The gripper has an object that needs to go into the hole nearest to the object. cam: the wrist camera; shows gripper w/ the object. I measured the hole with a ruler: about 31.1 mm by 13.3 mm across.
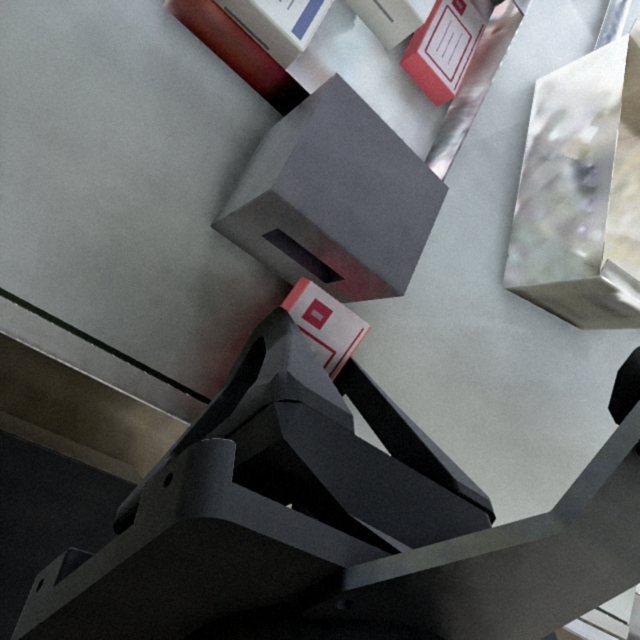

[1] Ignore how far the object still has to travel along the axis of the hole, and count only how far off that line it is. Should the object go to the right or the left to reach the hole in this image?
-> The left
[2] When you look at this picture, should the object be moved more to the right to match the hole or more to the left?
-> left
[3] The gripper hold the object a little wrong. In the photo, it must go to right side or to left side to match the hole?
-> Left side
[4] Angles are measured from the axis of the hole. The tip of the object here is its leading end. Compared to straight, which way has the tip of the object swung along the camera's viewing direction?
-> Toward the camera
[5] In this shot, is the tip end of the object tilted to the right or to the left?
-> It's tilted to the right.
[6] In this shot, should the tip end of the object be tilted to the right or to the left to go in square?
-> It should be tilted to the left.
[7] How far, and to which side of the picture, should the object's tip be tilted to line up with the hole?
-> 10° to the left
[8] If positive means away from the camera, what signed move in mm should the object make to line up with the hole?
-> -11 mm
